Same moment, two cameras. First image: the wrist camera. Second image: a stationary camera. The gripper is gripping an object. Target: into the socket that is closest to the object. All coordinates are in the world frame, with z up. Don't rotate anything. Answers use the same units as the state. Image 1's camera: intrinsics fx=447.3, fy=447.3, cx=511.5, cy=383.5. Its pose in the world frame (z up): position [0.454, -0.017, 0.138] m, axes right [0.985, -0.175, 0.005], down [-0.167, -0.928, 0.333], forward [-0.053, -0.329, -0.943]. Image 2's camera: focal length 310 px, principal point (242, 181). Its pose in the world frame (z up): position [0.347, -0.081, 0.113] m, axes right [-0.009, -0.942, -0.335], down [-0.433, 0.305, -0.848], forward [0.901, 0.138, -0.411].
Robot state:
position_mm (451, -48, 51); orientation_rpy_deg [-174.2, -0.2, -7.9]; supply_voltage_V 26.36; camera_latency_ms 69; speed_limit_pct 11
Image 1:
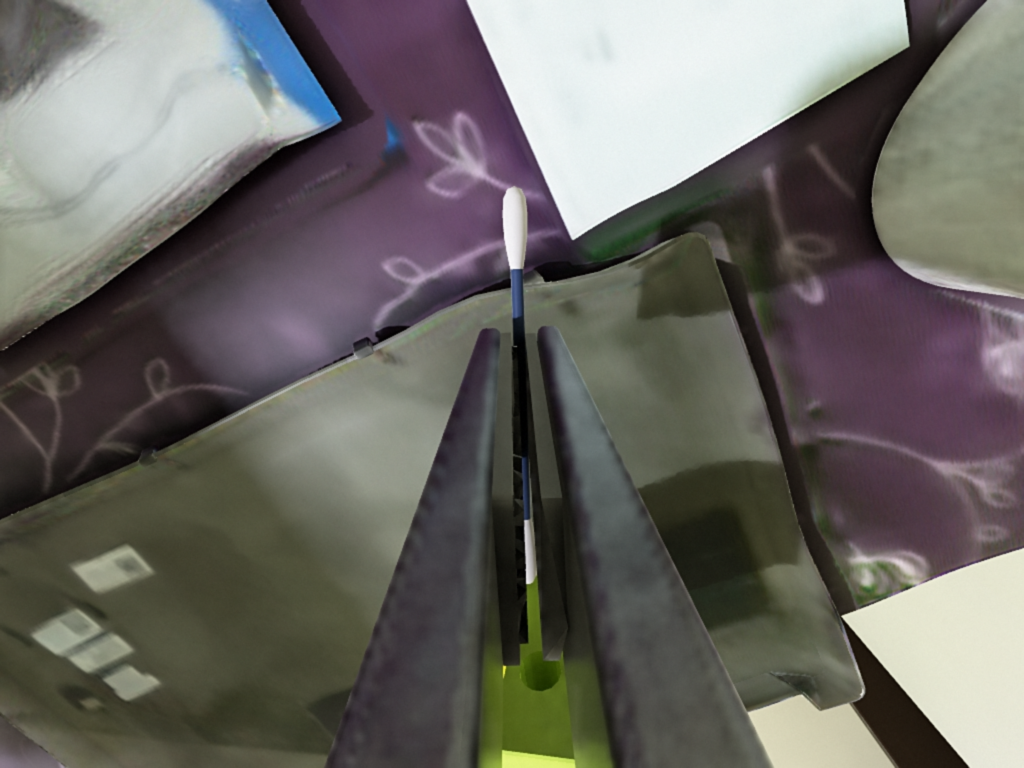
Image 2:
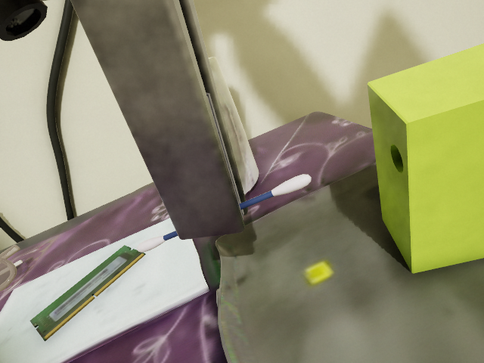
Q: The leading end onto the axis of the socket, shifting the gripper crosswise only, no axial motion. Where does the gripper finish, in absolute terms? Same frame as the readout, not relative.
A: (451, -48, 49)
